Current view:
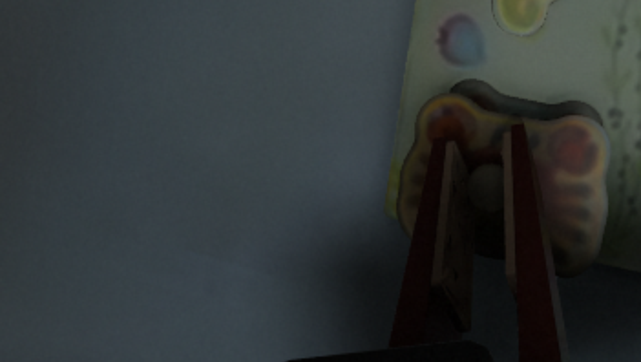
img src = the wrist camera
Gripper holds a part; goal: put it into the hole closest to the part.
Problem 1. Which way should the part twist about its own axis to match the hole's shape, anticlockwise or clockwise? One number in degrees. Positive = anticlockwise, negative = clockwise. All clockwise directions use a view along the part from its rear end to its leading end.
-3
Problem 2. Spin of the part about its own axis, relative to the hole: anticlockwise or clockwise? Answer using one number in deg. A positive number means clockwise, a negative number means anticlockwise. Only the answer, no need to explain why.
-3
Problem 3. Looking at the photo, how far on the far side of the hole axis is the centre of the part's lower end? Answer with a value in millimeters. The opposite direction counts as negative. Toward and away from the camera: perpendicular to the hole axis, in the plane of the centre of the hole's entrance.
0.5
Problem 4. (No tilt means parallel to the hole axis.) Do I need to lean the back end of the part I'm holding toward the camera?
No.
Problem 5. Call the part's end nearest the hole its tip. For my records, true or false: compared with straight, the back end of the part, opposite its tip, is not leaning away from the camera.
True
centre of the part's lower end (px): (504, 179)
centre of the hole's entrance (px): (516, 150)
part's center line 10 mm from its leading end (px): (498, 182)
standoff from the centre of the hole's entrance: 31.0 mm
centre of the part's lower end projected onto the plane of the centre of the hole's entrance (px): (513, 151)
